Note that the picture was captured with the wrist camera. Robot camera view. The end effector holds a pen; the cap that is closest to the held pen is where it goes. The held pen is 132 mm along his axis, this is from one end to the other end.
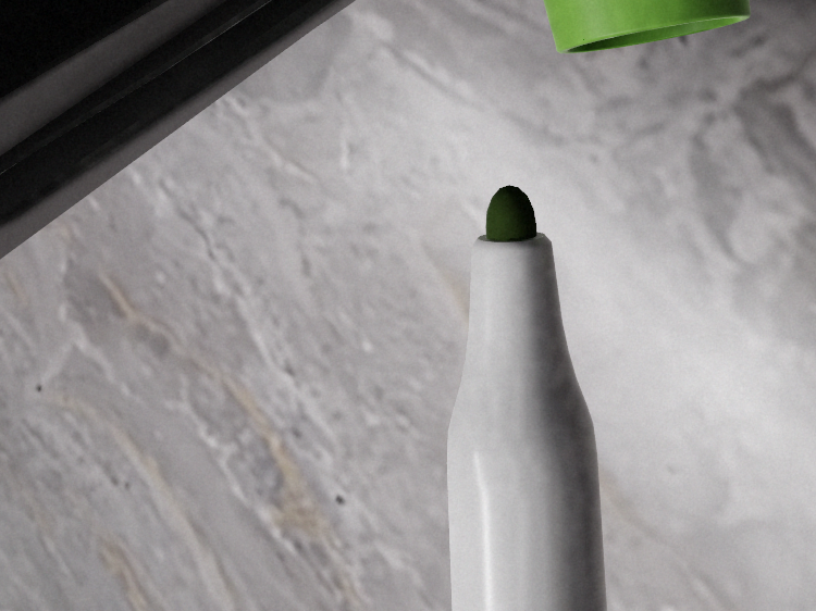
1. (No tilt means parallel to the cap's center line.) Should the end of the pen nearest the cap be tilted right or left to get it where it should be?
left
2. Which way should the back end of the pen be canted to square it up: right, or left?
It should be canted right.
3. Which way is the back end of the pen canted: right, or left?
It's canted left.
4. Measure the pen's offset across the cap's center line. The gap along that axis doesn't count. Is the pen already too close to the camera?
Yes
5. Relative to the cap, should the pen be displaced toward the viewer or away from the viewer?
Away from the viewer
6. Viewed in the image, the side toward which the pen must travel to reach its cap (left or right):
Right
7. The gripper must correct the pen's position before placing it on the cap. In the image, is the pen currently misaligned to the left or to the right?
To the left
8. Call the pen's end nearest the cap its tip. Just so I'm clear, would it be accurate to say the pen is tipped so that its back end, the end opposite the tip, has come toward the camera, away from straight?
No
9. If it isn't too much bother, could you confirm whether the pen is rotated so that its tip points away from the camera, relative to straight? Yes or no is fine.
No
